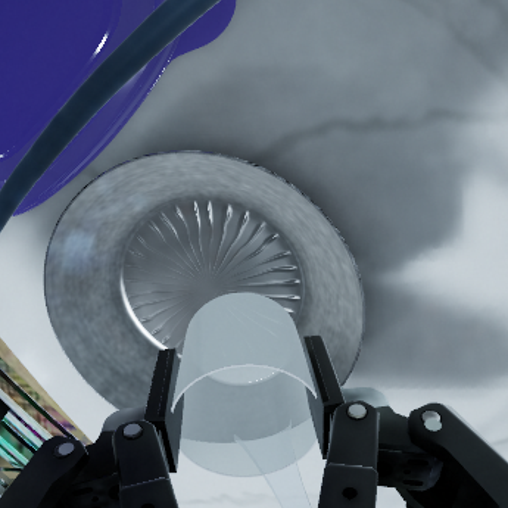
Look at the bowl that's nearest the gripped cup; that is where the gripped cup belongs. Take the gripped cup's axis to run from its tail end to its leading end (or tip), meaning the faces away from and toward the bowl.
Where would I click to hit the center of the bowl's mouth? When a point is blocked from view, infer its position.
[192, 321]

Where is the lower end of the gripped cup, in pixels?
[241, 341]

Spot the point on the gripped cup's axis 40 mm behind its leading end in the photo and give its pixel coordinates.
[245, 409]

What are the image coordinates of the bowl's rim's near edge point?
[247, 165]

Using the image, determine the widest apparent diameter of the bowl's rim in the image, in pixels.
325 px

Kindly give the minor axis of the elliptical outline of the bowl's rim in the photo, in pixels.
275 px

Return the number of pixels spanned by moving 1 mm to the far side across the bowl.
2.1

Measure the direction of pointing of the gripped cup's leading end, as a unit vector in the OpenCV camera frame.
[-0.04, -0.51, 0.86]

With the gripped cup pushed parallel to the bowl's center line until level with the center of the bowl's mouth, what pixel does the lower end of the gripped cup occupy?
[243, 335]

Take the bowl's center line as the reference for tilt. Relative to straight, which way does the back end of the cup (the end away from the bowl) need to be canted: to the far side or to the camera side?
Far side

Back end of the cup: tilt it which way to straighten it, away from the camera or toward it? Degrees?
Away from the camera, 4°

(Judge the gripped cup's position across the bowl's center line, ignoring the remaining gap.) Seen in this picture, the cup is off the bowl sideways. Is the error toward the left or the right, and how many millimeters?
Toward the right, 21 mm

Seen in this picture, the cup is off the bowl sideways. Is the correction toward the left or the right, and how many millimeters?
Toward the left, 21 mm

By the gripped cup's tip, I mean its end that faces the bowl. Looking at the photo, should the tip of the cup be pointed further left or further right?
It should be pointed further right.
